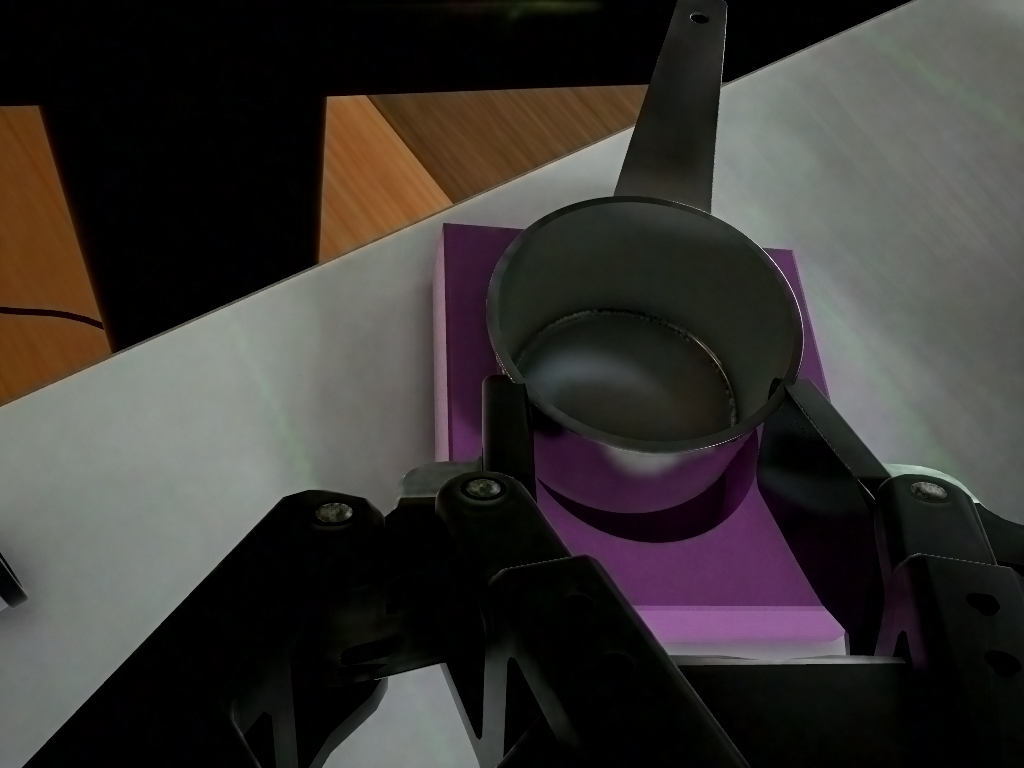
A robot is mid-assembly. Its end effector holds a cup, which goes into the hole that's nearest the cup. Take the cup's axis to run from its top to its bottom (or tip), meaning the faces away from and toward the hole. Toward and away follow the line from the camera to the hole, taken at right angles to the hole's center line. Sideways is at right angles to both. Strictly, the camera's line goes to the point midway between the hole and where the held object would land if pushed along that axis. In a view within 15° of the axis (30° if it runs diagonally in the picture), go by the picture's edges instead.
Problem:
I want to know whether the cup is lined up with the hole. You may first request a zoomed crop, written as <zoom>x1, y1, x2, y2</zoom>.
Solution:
<zoom>250, 90, 800, 640</zoom>
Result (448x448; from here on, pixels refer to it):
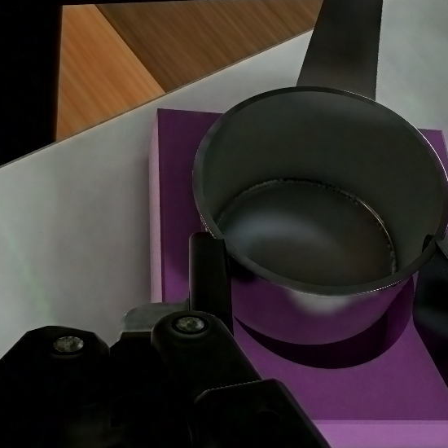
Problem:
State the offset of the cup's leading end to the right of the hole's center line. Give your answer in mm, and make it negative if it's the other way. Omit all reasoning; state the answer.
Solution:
-5
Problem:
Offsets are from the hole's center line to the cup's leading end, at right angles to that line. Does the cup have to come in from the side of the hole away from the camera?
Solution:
No
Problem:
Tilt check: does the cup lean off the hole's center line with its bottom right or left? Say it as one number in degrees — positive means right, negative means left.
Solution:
8
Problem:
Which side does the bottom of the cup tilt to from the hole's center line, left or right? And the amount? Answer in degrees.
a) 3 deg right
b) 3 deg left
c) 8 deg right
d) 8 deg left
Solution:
c
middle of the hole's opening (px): (316, 271)
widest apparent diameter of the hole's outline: 207 px
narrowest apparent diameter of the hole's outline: 172 px
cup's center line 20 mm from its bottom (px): (314, 210)
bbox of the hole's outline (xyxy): [216, 185, 414, 368]
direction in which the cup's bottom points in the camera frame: [-0.05, 0.55, 0.84]
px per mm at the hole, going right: 4.0
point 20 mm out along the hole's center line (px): (341, 231)
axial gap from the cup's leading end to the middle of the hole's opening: 8 mm
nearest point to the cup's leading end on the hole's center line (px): (326, 256)
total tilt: 8 deg
